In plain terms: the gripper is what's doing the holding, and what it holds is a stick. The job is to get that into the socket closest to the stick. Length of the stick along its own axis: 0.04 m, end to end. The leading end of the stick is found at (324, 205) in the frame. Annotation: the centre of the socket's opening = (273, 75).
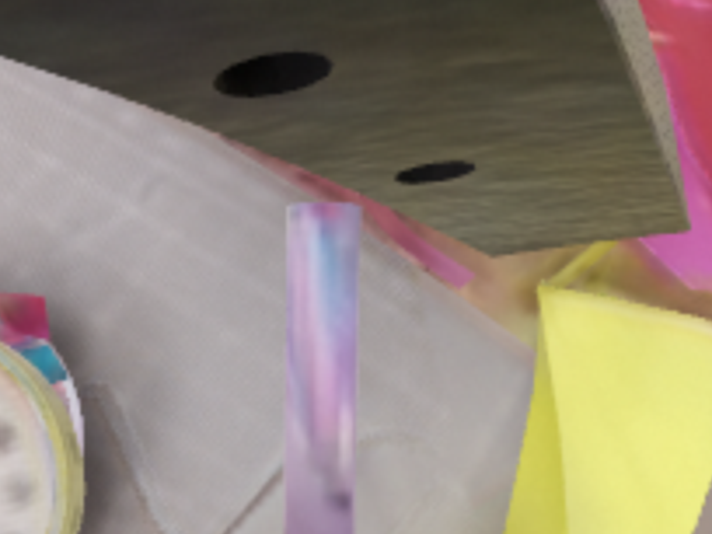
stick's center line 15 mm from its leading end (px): (321, 387)
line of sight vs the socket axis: 69°
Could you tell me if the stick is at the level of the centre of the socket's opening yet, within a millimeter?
no
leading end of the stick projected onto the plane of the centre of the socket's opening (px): (305, 89)
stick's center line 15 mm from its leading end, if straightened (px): (350, 385)
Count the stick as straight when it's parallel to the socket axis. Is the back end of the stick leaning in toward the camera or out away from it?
away
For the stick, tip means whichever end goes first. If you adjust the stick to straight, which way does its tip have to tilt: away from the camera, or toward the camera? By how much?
Away from the camera, 5 degrees
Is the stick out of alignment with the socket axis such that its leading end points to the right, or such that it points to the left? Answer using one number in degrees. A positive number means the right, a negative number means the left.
9
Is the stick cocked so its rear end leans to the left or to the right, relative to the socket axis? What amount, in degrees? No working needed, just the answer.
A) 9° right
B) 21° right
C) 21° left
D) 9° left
D
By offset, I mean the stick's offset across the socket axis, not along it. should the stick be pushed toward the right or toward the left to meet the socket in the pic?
toward the left
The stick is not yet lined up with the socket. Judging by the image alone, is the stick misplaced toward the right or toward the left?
Toward the right
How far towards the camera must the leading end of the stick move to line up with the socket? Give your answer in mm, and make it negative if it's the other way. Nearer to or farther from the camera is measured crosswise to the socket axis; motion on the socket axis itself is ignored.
4.4
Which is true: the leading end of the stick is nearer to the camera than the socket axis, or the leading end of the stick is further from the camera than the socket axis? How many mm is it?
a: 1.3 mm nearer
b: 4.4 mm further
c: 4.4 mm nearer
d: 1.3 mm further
b
